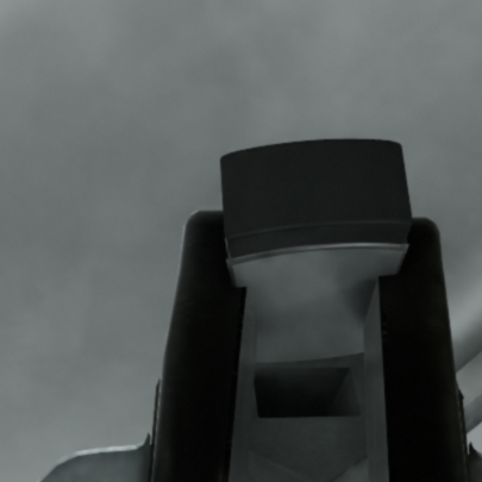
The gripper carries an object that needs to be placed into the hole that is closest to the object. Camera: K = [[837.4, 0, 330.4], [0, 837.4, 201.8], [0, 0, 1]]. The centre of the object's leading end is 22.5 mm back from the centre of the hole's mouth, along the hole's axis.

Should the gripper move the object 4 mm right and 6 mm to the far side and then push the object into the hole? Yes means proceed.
No. Swing the object's tail end 4° right and 27° to the far side, pivoting on its leading end. Then make that move, and push it straight in.
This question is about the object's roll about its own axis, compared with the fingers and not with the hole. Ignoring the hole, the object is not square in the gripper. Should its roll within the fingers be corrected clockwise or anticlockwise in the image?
Clockwise
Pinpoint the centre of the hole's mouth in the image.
(306, 391)
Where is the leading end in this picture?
(306, 330)
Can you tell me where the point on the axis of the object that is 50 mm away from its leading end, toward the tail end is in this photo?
(314, 205)
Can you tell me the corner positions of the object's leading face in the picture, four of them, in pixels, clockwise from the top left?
(254, 306), (353, 297), (360, 355), (258, 365)
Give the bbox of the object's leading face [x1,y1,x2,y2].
[254, 297, 360, 365]
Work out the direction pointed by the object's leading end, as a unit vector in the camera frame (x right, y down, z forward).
[-0.04, 0.38, 0.93]
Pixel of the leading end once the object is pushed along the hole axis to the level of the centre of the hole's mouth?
(274, 410)
